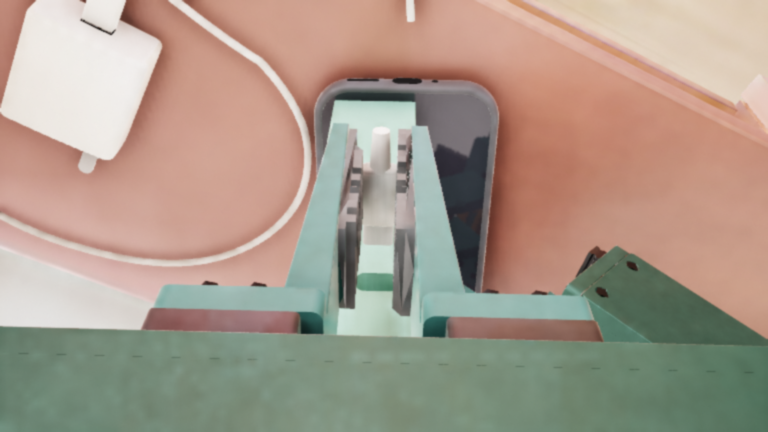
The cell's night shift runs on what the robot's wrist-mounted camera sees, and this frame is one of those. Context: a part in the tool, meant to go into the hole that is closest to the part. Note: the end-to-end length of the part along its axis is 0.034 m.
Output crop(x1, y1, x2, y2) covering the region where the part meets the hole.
crop(230, 100, 530, 400)
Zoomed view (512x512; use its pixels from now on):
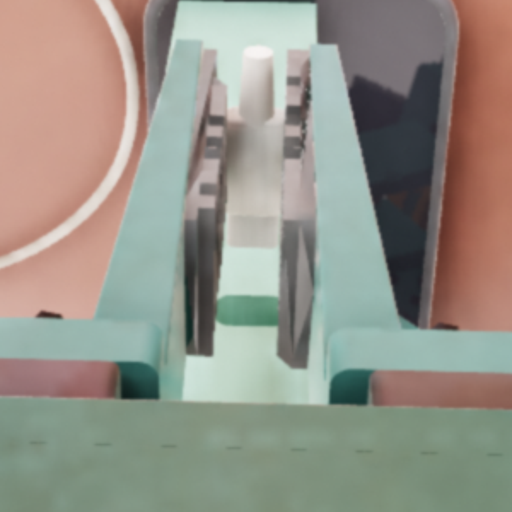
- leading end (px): (252, 244)
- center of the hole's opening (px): (251, 310)
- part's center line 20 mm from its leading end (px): (255, 136)
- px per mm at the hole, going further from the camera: 3.7
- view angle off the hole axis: 50°
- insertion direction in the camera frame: [-0.01, 0.82, 0.58]
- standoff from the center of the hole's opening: 21.1 mm
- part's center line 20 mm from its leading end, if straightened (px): (252, 140)
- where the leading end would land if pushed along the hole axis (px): (252, 343)
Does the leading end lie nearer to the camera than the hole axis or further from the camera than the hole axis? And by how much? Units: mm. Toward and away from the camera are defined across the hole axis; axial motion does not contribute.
8.5 mm nearer
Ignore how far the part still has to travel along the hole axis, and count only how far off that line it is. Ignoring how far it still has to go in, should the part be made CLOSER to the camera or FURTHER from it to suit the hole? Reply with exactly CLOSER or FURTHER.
FURTHER
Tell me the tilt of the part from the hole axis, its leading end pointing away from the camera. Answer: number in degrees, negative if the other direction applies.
-3
